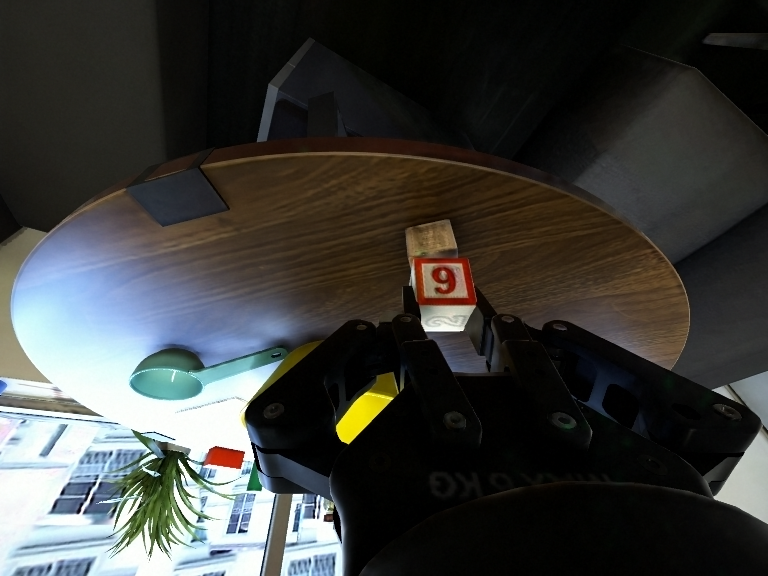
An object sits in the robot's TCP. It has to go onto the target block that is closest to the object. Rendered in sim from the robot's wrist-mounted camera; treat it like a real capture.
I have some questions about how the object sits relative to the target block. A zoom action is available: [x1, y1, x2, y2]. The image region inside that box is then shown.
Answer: [370, 190, 510, 330]
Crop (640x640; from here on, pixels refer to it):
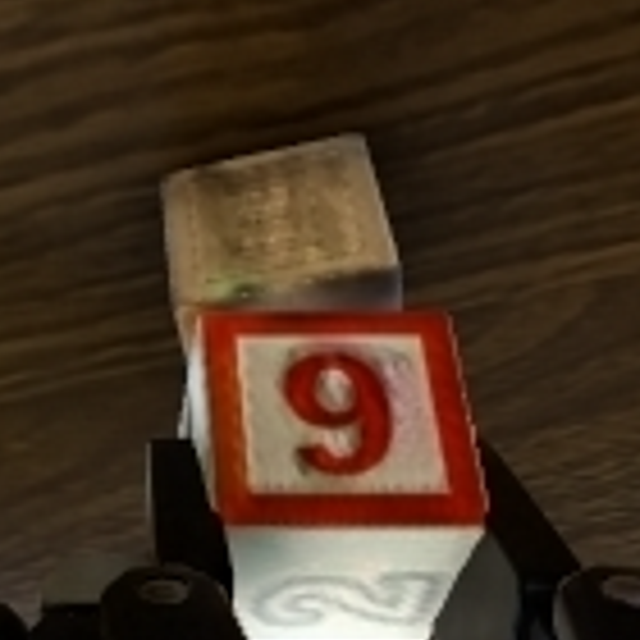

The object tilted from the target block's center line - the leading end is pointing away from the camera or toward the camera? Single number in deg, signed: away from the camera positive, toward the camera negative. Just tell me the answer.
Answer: -9

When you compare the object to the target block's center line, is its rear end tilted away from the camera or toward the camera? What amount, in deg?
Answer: 9° away

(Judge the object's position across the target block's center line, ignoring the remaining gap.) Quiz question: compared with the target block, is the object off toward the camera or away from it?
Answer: Toward it

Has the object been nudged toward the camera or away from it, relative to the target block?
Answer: Toward it

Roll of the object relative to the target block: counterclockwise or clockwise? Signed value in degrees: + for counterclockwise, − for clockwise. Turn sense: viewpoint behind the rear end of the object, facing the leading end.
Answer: -16

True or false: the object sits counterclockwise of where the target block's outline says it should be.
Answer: False.

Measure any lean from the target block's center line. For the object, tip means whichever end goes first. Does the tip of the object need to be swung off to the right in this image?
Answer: No.

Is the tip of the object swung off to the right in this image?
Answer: Yes.
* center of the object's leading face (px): (302, 382)
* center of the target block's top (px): (298, 366)
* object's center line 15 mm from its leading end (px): (314, 484)
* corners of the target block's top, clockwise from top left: (169, 309), (401, 262), (417, 418), (210, 456)
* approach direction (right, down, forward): [-0.01, -0.74, 0.67]
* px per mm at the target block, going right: 7.7
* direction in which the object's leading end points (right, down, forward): [0.00, -0.84, 0.54]
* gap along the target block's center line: 7.0 mm
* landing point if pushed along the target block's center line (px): (296, 344)
